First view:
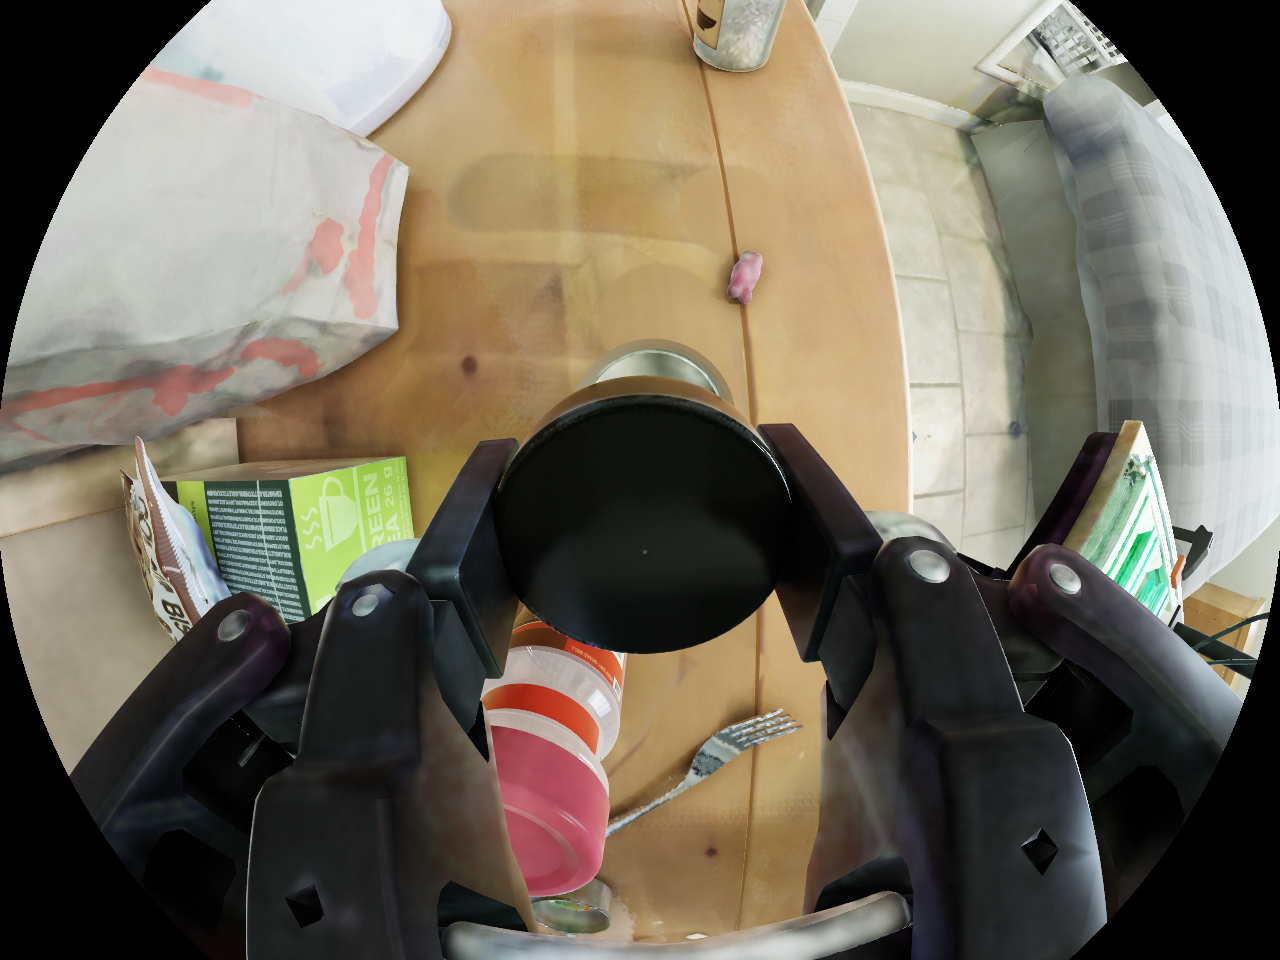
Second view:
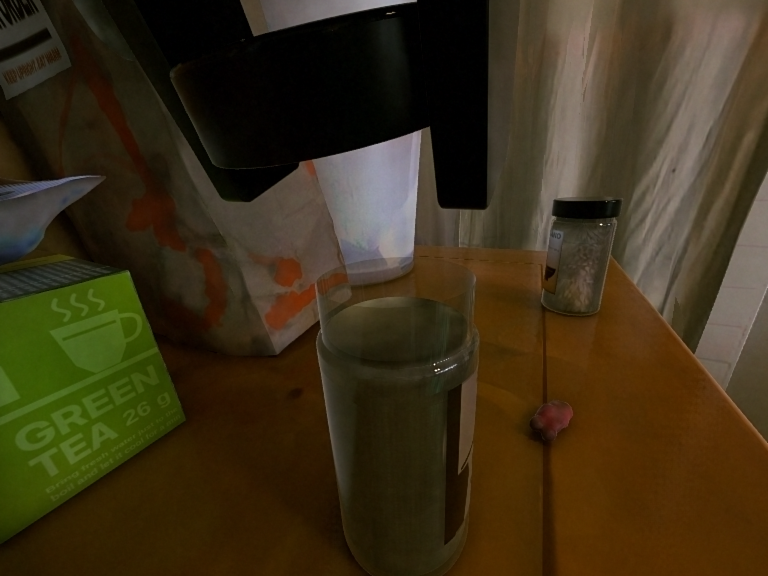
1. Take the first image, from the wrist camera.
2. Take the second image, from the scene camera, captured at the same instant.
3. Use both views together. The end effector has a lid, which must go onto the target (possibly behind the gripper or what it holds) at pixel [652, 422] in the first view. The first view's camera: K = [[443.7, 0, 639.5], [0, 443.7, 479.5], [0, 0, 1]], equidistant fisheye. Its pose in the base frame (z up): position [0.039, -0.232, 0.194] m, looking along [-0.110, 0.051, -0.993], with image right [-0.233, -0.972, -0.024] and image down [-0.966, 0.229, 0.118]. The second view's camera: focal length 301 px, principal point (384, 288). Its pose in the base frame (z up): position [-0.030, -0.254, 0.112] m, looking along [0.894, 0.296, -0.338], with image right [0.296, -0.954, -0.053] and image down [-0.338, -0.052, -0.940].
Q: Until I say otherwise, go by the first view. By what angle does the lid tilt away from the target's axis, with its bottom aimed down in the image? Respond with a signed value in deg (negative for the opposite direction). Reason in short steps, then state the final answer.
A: Bottom at (643, 508)
10 mm back along its center line: (644, 542)
If it were straight, that would be at (642, 521)
The difference has a component of 21.4 px down in the image
At about 6.67 px/mm, that's 21.4 / 6.67 = 3.2 mm
Its top leans asin(3.2 / 10) = 19° that way, so its bottom points up in the image
So: -19

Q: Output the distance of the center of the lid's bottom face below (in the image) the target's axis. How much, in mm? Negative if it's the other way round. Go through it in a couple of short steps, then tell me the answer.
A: Bottom at (643, 508), target at (652, 422)
Gap along the axis ≈ 45.8 mm
Pushed straight on, it lands at (646, 477)
Its miss has a component of 55.7 px down in the image
Scale that way ≈ 3.74 px/mm
Offset = 55.7 / 3.74 = 14.9 mm
So: 14.9

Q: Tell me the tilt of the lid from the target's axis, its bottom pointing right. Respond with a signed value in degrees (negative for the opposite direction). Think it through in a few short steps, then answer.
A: Bottom at (643, 508)
10 mm back along its center line: (644, 542)
If it were straight, that would be at (642, 521)
The difference has a component of 2.2 px right
At about 6.87 px/mm, that's 2.2 / 6.87 = 0.3 mm
Its top leans asin(0.3 / 10) = 2° that way, so its bottom points left
So: -2
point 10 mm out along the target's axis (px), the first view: (653, 421)
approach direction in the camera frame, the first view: [0.02, -0.12, 0.99]
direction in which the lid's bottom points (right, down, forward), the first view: [-0.01, -0.43, 0.90]
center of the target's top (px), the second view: (396, 322)
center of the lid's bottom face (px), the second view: (339, 127)
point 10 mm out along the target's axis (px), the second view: (394, 287)
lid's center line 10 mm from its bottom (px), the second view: (322, 59)
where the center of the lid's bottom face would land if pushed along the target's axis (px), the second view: (359, 346)

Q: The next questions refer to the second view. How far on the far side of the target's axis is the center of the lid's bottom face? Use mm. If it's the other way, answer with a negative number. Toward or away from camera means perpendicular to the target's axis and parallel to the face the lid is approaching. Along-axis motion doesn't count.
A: -11.5

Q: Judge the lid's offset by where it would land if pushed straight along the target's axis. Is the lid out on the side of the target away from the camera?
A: No
